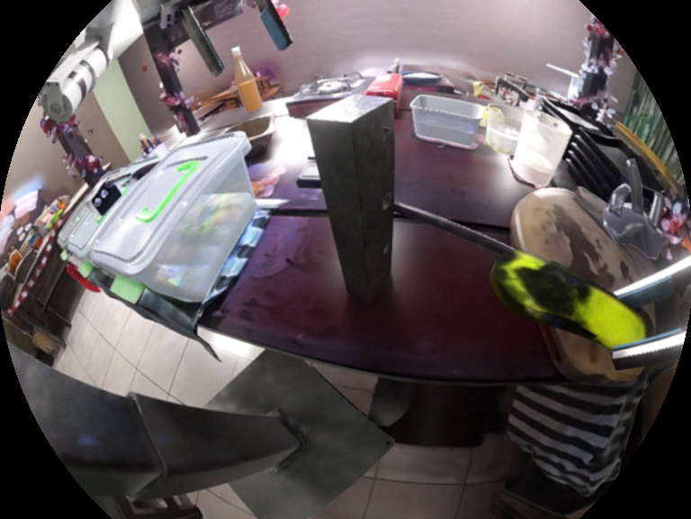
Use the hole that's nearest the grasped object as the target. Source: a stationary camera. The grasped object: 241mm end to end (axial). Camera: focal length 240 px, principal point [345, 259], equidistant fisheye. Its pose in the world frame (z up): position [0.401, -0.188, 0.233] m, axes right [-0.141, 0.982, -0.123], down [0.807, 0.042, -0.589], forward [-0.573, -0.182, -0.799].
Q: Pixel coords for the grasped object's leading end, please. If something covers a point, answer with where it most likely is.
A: [394, 206]

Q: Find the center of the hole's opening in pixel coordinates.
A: [387, 201]

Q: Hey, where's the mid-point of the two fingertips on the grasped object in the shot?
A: [617, 329]

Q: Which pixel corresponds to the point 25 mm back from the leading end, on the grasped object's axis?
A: [425, 216]

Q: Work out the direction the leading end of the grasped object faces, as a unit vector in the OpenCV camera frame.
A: [-0.80, -0.38, 0.46]

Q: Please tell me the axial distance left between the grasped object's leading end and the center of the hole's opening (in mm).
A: 6.7

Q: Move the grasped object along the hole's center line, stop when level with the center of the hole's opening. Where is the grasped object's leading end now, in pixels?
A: [387, 203]

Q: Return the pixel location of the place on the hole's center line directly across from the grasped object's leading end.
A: [394, 204]

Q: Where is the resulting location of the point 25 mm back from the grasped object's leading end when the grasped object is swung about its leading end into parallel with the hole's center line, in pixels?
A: [425, 217]

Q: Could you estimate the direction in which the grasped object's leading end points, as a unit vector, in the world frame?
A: [-0.46, -0.89, -0.04]

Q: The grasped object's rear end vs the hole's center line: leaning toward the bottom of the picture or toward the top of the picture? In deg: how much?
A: 1.2° up

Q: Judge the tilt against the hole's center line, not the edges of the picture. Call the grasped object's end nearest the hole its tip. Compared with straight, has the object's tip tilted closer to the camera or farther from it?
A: Farther from the camera.

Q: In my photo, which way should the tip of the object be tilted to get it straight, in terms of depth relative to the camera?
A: Toward the camera

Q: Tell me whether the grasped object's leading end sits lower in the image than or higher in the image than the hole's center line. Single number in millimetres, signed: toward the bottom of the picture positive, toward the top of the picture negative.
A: +1.4

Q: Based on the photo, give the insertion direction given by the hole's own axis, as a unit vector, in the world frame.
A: [-0.44, -0.90, 0.00]

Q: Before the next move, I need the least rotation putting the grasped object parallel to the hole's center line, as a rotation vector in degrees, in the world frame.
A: [-2, 1, 1]
